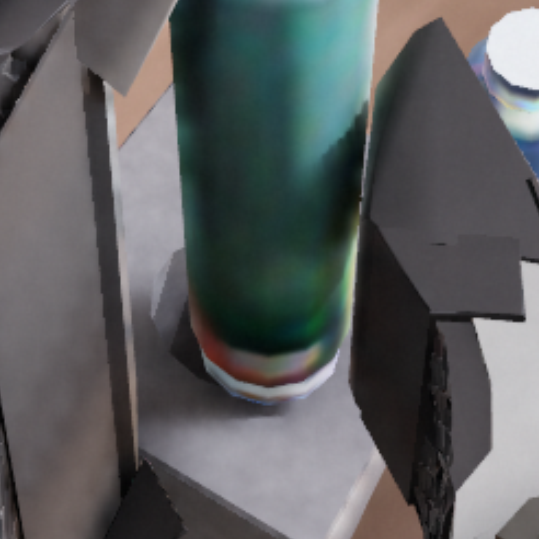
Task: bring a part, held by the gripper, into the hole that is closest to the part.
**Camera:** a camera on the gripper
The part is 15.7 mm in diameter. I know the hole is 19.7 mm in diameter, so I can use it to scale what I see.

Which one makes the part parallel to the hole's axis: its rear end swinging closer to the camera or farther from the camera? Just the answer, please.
Farther
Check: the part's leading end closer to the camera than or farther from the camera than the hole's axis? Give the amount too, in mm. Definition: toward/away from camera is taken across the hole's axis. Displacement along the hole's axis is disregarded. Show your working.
Leading end at [269, 340], hole at [243, 311]
Gap along the axis ≈ 3.2 mm
Pushed straight in, it lands at [262, 356]
Its miss has a component of 34.9 px closer to the camera
Scale that way ≈ 8.0 px/mm
Offset = 34.9 / 8.0 = 4.4 mm
Final answer: Closer, 4.4 mm
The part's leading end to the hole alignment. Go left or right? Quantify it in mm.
Left, 3.5 mm
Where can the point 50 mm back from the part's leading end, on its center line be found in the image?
[272, 18]
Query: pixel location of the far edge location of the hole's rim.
[270, 242]
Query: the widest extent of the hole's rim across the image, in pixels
190 px
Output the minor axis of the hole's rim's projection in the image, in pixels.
151 px
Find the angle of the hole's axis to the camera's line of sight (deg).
36 degrees
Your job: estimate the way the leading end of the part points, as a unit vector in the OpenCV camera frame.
[0.05, 0.62, 0.79]
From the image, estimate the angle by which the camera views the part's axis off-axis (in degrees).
29 degrees
